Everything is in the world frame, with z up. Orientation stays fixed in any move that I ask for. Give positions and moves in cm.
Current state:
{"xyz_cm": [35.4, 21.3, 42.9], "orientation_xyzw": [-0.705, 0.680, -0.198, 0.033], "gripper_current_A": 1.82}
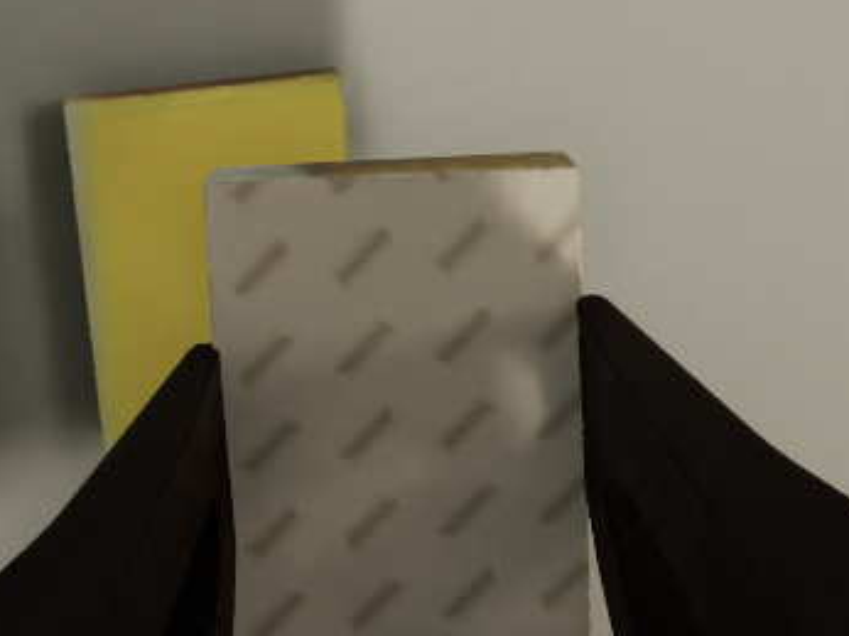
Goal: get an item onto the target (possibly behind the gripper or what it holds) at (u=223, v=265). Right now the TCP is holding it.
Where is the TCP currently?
[35.4, 21.3, 42.9]
